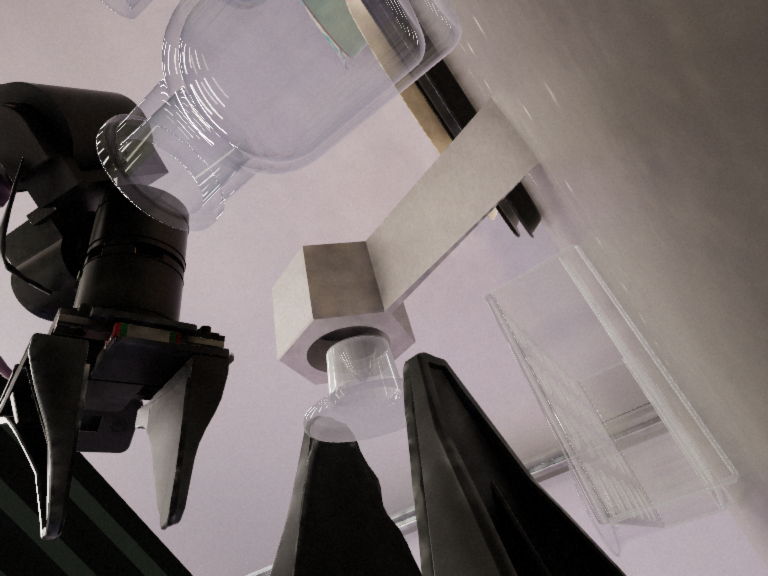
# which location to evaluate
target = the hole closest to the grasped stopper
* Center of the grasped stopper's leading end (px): (357,350)
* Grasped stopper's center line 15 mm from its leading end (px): (367,395)
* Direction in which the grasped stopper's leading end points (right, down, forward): [-0.22, -0.80, 0.55]
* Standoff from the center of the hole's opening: 3.1 mm
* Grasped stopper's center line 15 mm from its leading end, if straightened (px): (366,393)
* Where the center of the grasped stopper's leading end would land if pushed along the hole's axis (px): (355,342)
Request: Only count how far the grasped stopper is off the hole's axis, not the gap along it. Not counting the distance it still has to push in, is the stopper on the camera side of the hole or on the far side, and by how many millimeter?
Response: On the camera side, 4.2 mm.
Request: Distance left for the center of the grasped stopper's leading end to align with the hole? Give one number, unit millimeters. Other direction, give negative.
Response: 2.7
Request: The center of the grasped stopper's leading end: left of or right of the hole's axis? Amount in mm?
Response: 2.7 mm right
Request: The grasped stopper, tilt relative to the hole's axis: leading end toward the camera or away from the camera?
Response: Toward
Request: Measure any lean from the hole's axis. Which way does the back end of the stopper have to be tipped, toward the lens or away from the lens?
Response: Toward the lens
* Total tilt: 5°
